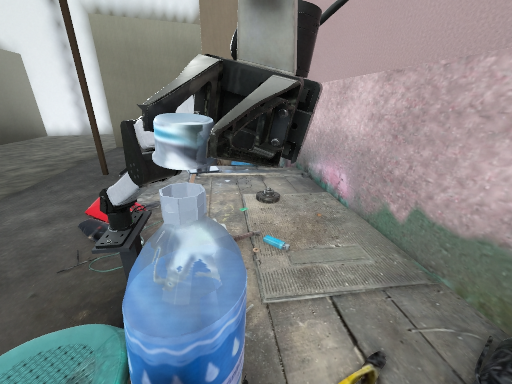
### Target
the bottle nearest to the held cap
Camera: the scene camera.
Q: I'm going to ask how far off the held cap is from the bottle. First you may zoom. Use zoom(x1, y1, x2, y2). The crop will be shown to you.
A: zoom(80, 100, 250, 270)
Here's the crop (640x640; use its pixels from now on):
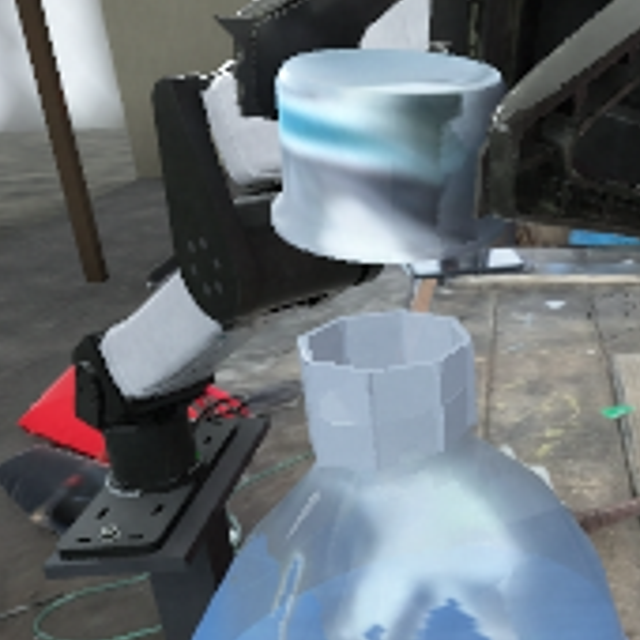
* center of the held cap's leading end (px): [394, 216]
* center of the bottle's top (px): [385, 336]
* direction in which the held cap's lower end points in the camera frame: [-0.10, 0.87, 0.49]
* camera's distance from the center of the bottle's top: 14.1 cm
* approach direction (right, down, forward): [-0.04, 0.92, 0.39]
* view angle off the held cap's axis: 69°
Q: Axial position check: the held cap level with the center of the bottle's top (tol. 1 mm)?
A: no
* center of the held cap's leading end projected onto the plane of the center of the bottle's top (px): [407, 355]
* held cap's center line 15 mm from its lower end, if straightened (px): [384, 111]
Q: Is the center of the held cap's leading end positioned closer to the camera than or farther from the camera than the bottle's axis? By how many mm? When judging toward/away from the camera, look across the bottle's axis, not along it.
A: 9.1 mm closer
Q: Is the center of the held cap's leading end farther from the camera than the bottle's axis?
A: no
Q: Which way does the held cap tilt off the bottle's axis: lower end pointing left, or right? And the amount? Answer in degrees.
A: 1° left
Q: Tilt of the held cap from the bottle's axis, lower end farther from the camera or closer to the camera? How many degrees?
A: 8° farther
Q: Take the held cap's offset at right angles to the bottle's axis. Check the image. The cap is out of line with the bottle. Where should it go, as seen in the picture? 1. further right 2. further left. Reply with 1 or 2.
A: 2
